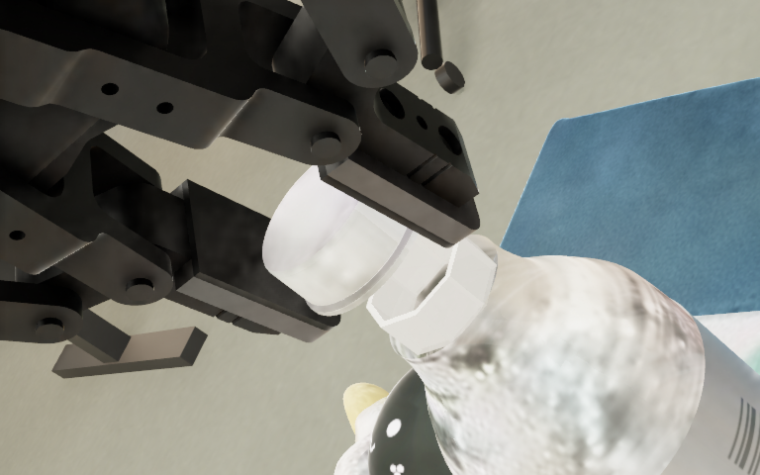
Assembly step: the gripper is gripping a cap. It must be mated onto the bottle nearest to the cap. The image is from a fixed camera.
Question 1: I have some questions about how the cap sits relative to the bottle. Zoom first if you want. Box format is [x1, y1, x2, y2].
[260, 140, 530, 410]
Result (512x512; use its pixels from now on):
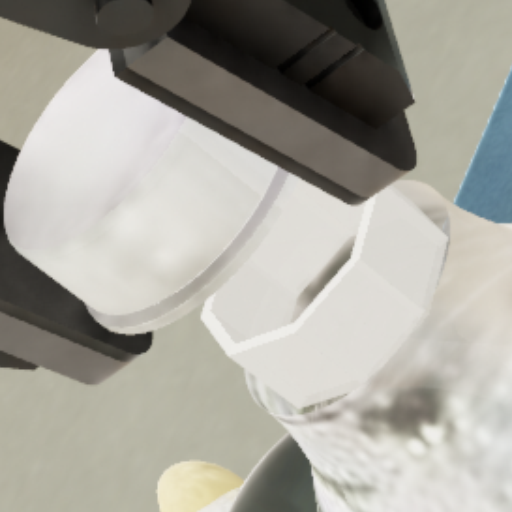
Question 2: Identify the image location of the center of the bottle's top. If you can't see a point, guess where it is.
(288, 250)
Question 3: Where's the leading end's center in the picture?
(199, 204)
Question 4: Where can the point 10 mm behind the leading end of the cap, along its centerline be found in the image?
(129, 148)
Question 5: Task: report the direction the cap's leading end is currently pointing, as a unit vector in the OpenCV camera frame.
[0.69, 0.56, 0.46]
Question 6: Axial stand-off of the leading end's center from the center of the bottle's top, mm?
13.3 mm
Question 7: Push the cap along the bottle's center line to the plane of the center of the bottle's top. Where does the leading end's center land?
(290, 274)
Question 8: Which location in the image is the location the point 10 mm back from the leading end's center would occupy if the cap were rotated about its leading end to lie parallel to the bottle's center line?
(128, 149)
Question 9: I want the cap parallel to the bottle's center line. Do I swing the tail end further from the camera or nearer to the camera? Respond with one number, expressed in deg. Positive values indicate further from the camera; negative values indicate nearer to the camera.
0
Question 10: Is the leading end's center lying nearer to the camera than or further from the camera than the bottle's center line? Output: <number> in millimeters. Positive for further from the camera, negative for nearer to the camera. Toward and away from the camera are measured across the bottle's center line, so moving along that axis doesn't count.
-3.4
